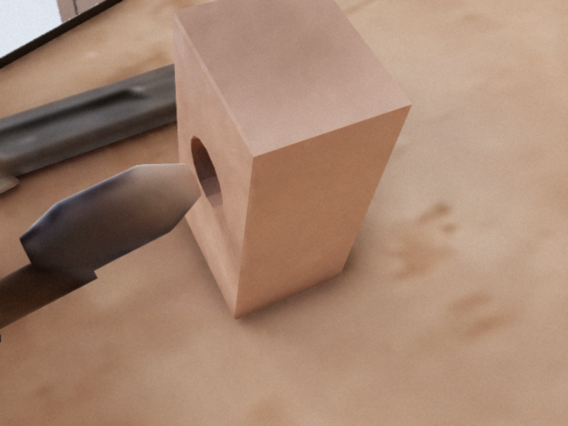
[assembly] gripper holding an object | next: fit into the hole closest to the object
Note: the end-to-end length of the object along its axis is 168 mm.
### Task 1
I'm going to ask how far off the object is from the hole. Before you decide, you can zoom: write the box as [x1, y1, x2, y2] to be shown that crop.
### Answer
[0, 0, 300, 300]
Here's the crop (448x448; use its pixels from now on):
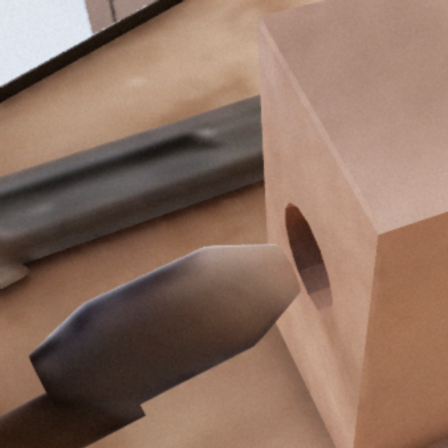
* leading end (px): (287, 268)
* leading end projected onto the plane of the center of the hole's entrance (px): (306, 262)
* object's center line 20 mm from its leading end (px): (176, 324)
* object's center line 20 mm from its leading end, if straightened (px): (168, 308)
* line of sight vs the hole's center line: 77 degrees
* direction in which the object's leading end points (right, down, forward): [0.83, -0.46, 0.31]

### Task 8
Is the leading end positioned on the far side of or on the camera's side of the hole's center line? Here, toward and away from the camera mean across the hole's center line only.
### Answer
far side

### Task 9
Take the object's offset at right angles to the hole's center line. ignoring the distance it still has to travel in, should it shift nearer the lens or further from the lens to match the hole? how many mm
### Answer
nearer the lens, 2 mm
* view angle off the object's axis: 78 degrees

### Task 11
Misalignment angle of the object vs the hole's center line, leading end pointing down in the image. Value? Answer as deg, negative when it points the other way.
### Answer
-8
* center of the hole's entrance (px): (308, 260)
